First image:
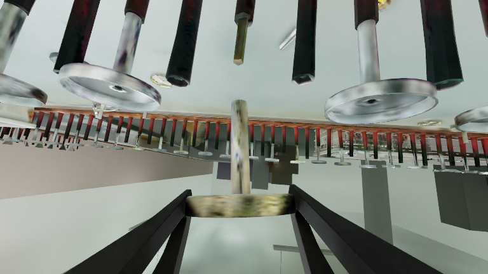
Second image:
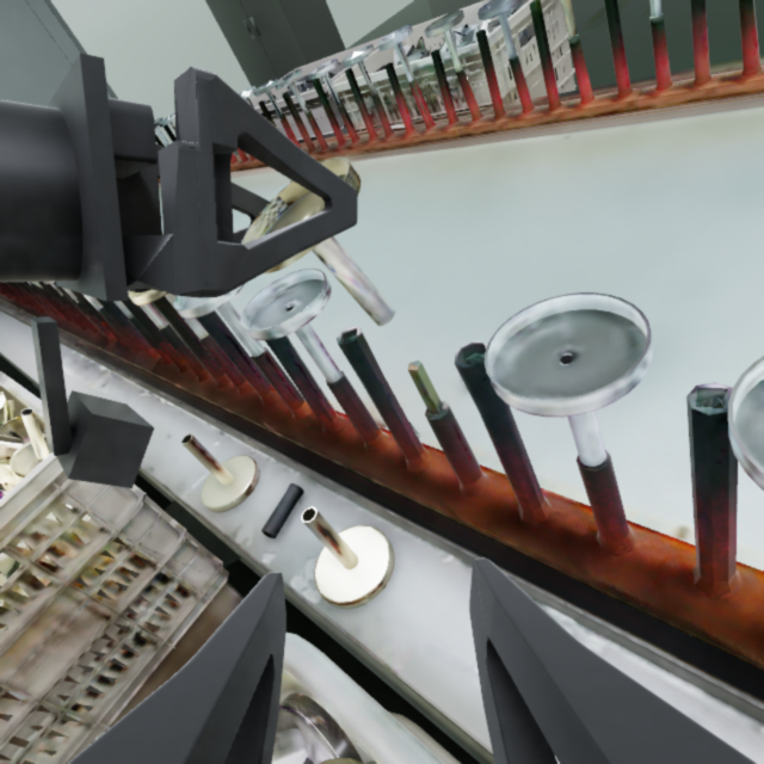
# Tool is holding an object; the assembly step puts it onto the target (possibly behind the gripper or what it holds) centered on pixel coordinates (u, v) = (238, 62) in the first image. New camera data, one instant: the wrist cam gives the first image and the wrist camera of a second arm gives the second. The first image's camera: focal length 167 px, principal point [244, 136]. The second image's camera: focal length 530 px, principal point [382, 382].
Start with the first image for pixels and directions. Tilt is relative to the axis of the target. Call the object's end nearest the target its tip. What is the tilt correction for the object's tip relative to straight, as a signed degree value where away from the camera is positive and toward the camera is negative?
-10°
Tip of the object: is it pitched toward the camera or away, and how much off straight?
Away, 10°
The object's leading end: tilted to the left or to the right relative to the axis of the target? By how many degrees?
5° left
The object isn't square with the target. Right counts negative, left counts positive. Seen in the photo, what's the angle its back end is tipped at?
-5°
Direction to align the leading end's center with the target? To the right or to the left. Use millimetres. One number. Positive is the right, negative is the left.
-3.5
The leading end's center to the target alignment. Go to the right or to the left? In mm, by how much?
3.5 mm left
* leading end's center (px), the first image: [239, 103]
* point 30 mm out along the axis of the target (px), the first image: [235, 97]
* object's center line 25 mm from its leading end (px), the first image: [239, 134]
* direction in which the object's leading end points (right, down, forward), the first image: [-0.02, -0.94, 0.35]
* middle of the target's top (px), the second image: [413, 365]
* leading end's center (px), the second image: [385, 317]
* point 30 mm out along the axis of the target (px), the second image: [393, 325]
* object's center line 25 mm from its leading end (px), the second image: [358, 285]
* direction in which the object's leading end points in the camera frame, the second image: [0.56, 0.58, 0.59]
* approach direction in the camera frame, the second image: [0.40, 0.69, 0.60]
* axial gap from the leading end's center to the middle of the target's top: 35.0 mm
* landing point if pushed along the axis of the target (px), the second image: [409, 363]
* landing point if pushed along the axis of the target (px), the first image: [242, 63]
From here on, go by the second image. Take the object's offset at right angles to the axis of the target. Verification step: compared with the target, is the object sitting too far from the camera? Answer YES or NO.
YES
